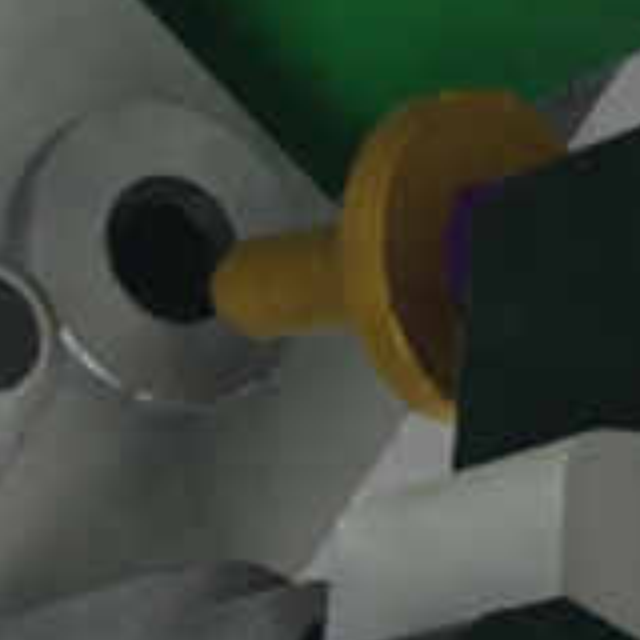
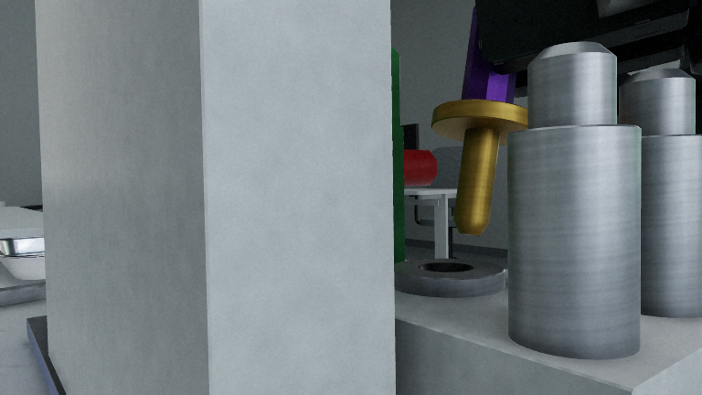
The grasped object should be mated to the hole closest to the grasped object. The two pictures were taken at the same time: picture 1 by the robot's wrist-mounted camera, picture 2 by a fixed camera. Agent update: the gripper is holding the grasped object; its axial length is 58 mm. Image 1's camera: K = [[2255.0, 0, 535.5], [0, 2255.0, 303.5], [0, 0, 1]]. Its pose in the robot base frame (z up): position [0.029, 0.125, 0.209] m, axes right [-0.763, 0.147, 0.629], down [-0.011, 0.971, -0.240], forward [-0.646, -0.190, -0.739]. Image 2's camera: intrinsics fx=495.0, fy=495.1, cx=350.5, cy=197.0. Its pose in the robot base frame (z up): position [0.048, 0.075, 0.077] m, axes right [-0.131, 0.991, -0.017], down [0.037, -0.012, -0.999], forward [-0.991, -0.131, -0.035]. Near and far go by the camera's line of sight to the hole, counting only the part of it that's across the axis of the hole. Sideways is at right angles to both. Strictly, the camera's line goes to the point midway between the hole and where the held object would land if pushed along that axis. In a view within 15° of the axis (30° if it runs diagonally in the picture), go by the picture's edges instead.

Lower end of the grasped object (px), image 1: (232, 290)
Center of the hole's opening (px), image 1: (174, 249)
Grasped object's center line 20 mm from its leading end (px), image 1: (416, 265)
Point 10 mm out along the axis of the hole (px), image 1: (240, 216)
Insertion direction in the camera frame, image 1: [-0.63, 0.24, 0.74]
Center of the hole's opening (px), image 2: (445, 267)
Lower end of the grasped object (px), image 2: (469, 234)
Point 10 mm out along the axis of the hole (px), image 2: (445, 223)
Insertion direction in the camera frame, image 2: [0.02, 1.00, 0.03]
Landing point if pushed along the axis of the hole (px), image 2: (469, 267)
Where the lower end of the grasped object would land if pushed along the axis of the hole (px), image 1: (184, 312)
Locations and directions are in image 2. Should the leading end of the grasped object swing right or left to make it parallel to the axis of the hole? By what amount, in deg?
Right, 7.9°
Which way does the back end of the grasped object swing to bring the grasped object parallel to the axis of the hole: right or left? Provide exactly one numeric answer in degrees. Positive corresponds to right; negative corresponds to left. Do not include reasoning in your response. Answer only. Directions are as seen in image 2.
-7.9
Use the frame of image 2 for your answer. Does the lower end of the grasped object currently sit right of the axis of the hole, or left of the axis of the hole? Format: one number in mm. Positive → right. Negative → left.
+5
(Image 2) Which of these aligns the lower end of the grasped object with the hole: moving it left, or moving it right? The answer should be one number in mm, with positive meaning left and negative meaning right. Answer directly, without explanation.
+5
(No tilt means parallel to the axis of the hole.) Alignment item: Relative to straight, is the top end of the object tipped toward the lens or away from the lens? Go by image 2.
The top end is tipped 9.8° away from the lens.
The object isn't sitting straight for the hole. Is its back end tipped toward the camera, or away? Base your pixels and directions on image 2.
Away
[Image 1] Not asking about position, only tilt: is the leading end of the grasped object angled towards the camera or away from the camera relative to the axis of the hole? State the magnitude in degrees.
Towards, 5.0°
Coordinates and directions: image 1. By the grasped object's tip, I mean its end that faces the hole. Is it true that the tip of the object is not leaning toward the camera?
No
